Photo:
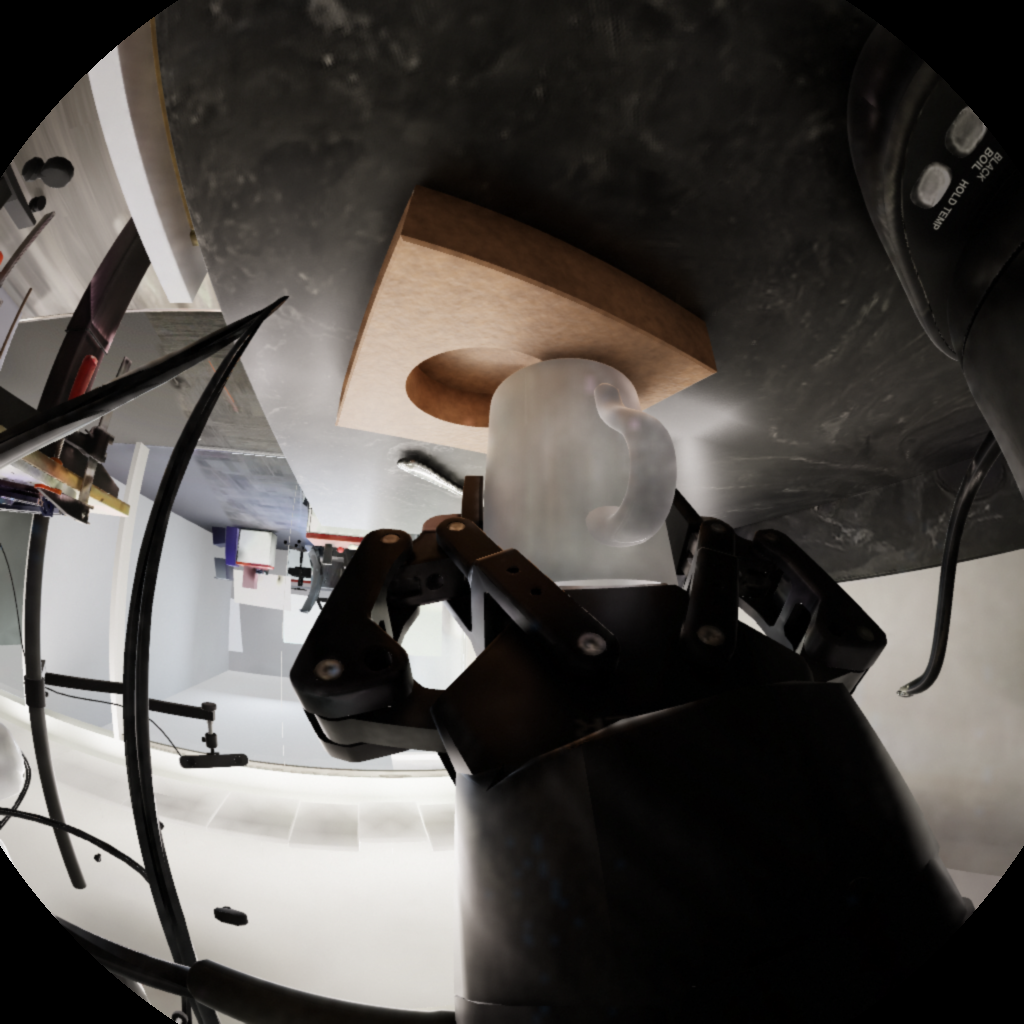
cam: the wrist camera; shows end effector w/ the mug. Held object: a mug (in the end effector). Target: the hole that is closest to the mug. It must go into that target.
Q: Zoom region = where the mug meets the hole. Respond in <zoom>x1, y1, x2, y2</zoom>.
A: <zoom>370, 200, 850, 680</zoom>
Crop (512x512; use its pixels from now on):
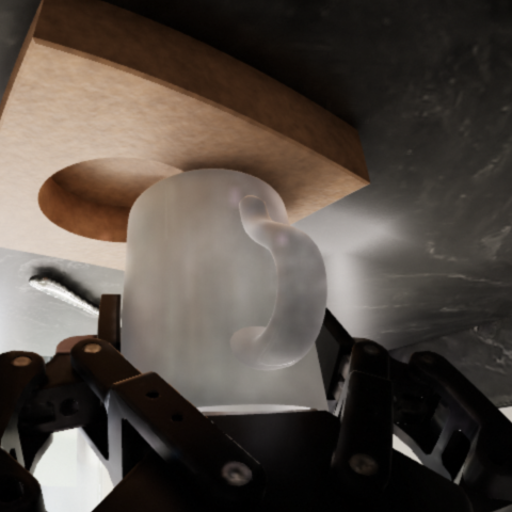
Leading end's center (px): [207, 218]
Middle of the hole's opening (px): [123, 206]
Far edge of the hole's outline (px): [129, 242]
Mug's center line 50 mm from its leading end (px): [216, 332]
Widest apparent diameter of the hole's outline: 172 px
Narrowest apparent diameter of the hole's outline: 85 px
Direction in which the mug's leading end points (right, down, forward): [-0.01, -0.93, 0.37]
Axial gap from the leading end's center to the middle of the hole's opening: 4.5 mm
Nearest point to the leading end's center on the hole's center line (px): [123, 216]
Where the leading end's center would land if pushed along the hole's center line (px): [206, 208]

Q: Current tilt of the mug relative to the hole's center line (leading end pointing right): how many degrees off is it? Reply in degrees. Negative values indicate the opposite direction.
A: -1.6

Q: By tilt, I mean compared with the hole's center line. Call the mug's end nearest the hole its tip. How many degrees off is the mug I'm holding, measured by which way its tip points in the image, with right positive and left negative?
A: -1.6°

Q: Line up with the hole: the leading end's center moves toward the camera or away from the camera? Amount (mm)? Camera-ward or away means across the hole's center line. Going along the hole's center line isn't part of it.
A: Toward, 1.0 mm

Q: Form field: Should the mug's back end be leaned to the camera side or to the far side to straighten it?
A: The back end should be leaned 8.3° to the far side.

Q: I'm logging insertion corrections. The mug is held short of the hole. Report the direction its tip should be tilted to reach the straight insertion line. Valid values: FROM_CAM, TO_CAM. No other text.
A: TO_CAM
